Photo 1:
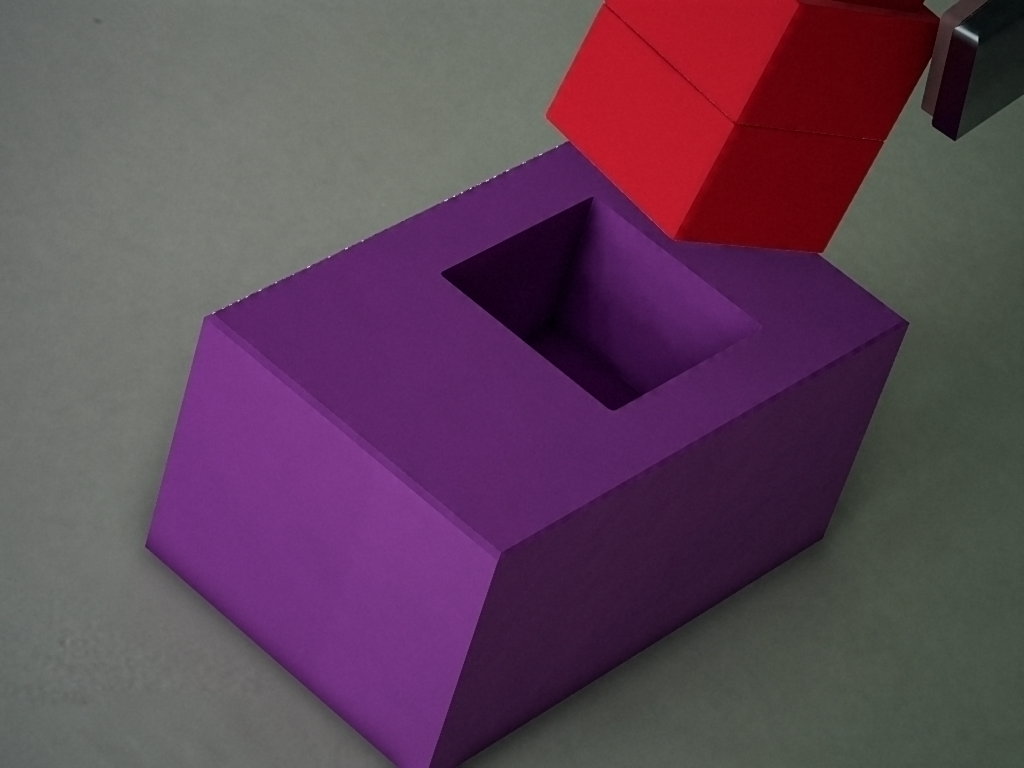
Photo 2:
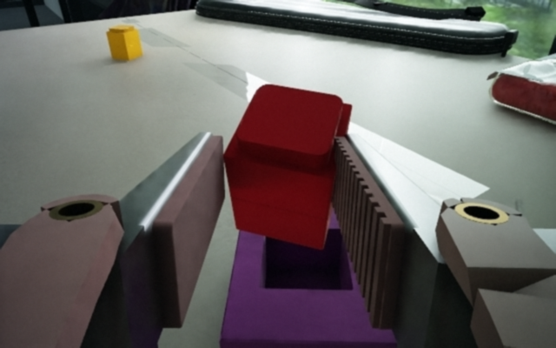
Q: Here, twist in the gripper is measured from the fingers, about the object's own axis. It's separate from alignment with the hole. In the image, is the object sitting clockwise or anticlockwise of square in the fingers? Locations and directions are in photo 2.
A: clockwise
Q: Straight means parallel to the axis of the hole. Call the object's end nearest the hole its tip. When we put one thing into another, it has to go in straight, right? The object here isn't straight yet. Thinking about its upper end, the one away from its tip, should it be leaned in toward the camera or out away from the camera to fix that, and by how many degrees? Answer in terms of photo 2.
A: Out away from the camera, 18 degrees.
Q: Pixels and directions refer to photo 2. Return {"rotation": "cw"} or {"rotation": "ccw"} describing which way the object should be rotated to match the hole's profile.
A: {"rotation": "ccw"}
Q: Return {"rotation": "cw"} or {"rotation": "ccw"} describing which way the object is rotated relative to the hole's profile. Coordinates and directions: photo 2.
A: {"rotation": "cw"}
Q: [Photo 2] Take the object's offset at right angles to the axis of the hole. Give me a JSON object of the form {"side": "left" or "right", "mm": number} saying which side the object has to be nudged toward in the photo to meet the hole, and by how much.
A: {"side": "right", "mm": 6.4}
